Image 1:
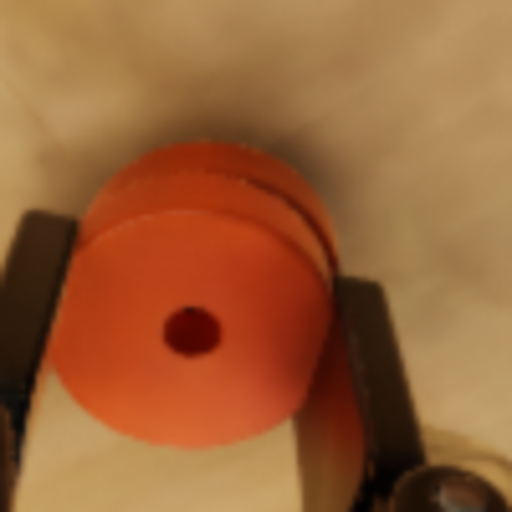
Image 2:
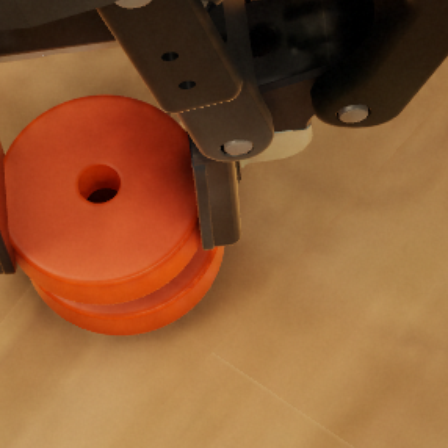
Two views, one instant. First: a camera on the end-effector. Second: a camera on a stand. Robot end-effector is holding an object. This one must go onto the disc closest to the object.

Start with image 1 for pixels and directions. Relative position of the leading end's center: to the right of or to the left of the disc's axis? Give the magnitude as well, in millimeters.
Left, 1.7 mm
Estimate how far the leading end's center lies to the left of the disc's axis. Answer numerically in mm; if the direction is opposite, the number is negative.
1.7
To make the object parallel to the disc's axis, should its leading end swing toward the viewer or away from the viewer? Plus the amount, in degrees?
Toward, 1 degree
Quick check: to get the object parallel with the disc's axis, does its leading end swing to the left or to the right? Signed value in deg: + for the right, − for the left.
1
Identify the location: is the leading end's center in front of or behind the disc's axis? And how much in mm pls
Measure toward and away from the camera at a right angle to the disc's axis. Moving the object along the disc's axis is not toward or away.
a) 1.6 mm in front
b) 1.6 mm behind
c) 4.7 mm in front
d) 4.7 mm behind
a
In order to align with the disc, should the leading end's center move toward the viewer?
No
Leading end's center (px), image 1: (194, 292)
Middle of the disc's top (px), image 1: (206, 292)
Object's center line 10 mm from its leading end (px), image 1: (191, 336)
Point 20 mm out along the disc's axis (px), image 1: (200, 387)
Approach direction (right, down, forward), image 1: [-0.03, -0.47, 0.88]
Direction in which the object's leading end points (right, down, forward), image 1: [-0.04, -0.45, 0.89]
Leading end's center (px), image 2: (105, 211)
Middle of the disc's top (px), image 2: (118, 221)
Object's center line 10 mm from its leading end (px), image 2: (99, 187)
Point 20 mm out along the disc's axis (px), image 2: (105, 176)
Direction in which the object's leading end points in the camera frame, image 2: [0.11, 0.40, 0.91]
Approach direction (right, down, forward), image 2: [0.12, 0.38, 0.92]
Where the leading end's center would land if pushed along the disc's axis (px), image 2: (107, 216)
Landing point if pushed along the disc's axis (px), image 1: (194, 282)
